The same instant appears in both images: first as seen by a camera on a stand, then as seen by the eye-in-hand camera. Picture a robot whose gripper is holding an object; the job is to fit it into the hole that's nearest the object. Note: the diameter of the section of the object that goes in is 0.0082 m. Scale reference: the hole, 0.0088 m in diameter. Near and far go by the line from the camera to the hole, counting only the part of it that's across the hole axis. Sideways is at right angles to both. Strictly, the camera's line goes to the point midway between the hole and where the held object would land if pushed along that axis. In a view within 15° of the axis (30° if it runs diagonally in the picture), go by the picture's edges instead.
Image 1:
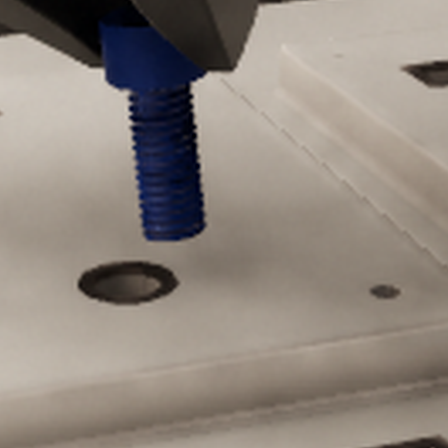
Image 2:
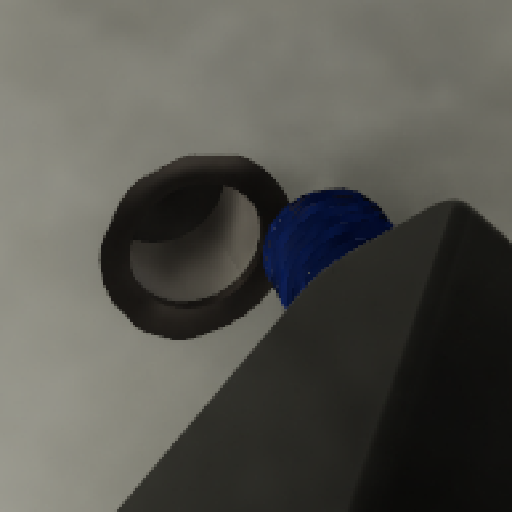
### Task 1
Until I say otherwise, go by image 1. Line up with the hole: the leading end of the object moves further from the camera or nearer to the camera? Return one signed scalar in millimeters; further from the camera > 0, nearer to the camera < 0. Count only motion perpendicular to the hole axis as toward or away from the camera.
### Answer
-3.7
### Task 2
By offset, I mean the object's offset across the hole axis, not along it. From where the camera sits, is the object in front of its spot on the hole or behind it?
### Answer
behind
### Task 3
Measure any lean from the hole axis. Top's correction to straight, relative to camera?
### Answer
3° toward the camera.
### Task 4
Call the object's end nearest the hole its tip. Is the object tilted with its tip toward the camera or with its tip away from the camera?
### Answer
It's tilted 3° with its tip toward the camera.
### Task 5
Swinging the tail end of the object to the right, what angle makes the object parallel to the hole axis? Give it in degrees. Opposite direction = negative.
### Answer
+5
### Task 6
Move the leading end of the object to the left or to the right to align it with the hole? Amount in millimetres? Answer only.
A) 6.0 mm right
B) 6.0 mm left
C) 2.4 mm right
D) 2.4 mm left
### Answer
B
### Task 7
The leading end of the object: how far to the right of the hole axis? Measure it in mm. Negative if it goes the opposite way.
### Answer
+6.0
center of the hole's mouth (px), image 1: (127, 282)
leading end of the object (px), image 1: (174, 230)
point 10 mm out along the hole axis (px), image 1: (125, 208)
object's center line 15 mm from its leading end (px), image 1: (162, 117)
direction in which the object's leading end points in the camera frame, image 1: [0.13, 0.94, 0.32]
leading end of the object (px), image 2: (326, 245)
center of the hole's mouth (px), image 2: (197, 246)
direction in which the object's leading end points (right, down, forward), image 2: [-0.31, -0.19, 0.93]
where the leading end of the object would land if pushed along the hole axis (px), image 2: (300, 208)
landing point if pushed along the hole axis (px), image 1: (174, 269)
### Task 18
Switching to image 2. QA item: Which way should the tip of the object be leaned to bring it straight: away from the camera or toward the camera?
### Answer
The tip should be leaned 6° toward the camera.
